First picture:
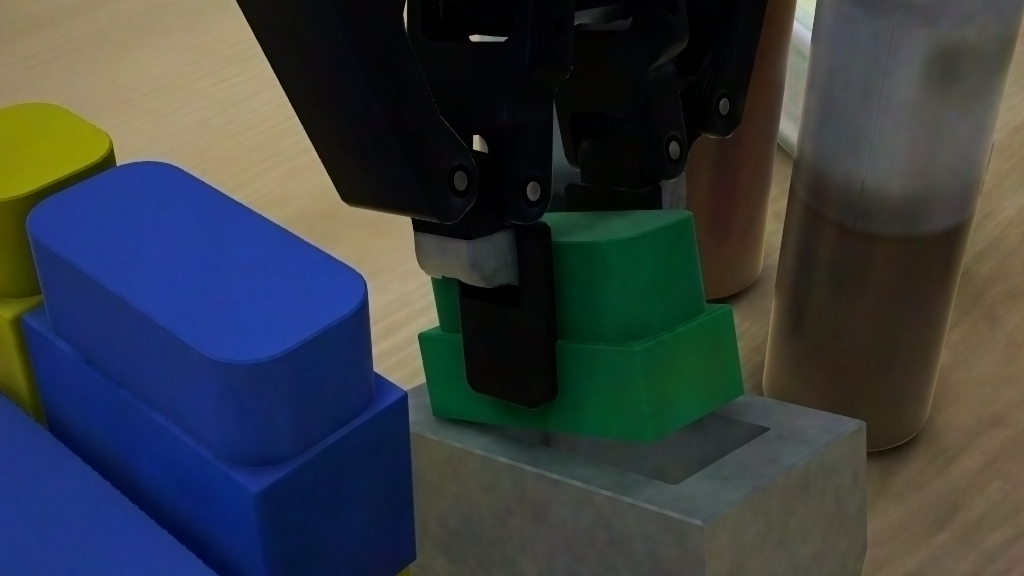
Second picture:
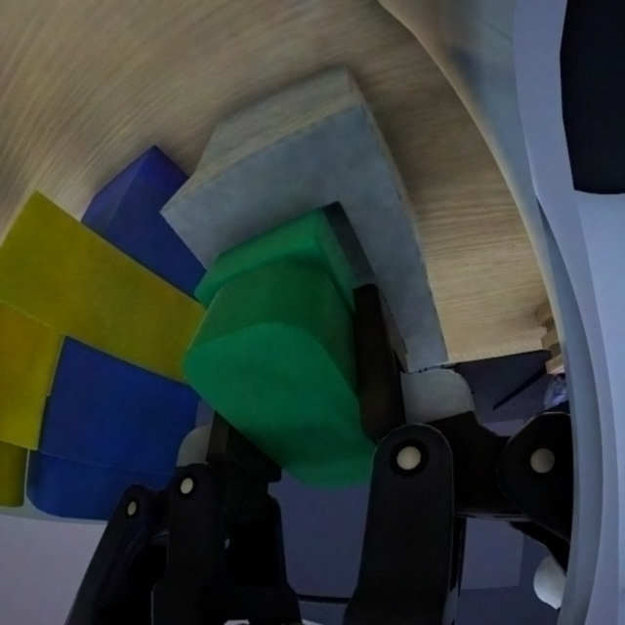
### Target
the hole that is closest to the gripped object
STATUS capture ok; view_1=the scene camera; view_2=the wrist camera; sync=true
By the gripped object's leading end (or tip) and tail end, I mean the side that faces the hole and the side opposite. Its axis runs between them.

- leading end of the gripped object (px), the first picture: [582, 405]
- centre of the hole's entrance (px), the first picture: [601, 421]
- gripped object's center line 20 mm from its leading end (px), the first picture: [567, 314]
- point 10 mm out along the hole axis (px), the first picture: [598, 377]
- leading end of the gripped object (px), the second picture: [318, 321]
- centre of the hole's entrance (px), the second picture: [332, 310]
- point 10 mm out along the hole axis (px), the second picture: [333, 334]
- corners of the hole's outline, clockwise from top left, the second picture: [226, 251], [338, 199], [408, 353], [327, 376]
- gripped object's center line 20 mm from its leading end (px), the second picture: [314, 371]
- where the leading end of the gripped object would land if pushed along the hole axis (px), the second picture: [318, 310]
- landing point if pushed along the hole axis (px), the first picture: [584, 425]

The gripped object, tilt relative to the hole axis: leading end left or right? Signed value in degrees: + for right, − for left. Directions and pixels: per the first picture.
+5

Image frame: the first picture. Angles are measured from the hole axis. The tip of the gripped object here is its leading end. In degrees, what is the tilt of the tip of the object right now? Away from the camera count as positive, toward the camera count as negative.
-6°

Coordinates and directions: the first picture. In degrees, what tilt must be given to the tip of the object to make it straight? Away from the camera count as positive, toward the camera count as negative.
+6°

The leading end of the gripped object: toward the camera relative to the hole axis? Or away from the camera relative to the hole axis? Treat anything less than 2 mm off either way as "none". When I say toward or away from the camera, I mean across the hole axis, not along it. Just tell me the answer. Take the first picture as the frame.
none

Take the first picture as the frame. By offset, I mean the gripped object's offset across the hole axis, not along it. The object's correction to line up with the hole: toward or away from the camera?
Away
